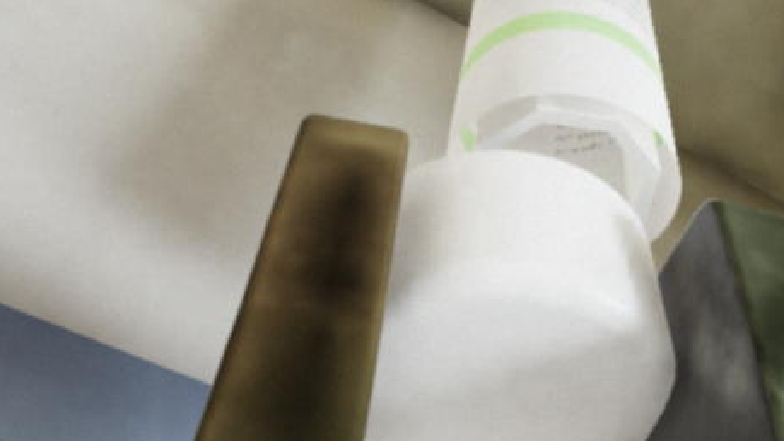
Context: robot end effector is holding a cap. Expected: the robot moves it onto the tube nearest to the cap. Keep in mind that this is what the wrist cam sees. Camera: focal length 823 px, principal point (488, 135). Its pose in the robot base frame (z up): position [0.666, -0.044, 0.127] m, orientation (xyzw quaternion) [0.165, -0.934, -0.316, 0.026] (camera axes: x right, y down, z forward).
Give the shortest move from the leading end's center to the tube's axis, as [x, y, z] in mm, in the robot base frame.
[-6.1, 1.6, 0.0]

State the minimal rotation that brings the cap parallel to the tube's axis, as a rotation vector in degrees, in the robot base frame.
[-4, 1, 0]

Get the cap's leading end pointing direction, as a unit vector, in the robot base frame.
[0.02, 0.08, -1.00]

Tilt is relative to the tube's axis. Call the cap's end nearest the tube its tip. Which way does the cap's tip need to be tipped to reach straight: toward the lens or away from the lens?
Toward the lens, by 4°.

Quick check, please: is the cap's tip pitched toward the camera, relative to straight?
No

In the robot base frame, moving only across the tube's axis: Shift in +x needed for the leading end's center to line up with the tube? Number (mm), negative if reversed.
-6

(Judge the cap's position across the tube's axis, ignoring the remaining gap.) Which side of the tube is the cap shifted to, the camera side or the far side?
The camera side, 4 mm.

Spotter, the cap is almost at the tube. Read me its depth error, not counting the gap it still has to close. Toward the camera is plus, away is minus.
+4 mm
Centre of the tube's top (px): (560, 189)
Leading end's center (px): (502, 267)
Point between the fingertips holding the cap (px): (518, 251)
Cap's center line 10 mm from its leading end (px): (503, 360)
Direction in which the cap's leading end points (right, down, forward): [0.01, -0.55, 0.84]
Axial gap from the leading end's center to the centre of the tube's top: 14 mm
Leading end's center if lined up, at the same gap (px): (563, 298)
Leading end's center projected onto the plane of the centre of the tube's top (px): (509, 159)
